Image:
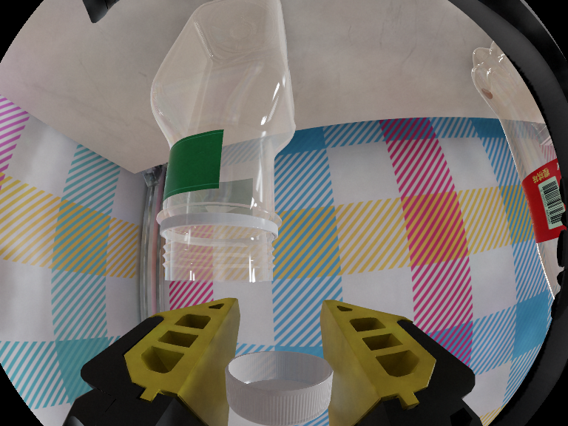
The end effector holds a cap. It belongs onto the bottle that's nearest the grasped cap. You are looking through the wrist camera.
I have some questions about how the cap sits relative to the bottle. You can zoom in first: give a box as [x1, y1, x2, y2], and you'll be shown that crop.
[110, 106, 430, 426]
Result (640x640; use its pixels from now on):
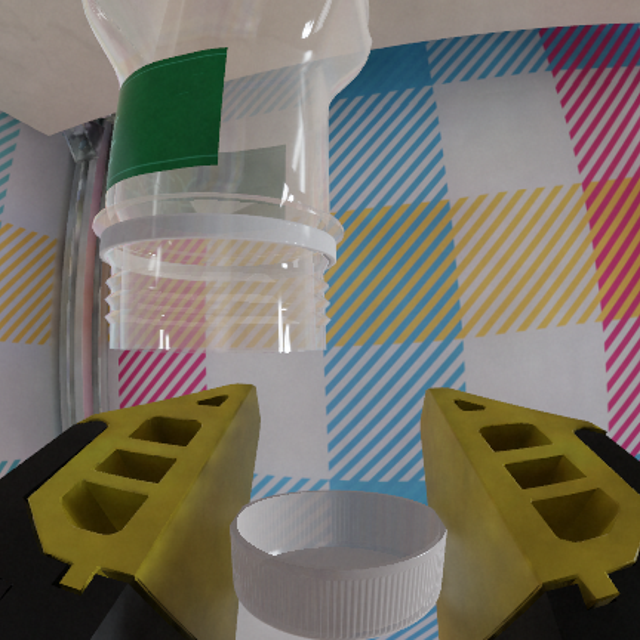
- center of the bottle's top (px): (218, 351)
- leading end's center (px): (338, 521)
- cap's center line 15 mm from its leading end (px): (337, 585)
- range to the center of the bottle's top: 7.5 cm
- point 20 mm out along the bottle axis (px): (224, 468)
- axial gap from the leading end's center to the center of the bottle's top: 34 mm
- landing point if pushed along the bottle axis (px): (328, 348)
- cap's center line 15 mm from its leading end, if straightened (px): (342, 584)

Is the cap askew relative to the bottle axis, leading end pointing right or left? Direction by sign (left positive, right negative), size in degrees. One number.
-4

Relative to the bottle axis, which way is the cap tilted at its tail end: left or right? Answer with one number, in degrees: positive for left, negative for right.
+4

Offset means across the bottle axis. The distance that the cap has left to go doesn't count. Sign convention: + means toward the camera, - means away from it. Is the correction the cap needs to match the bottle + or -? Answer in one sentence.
The correction is +.

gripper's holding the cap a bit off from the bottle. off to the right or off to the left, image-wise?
to the right

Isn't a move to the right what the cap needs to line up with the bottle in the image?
No
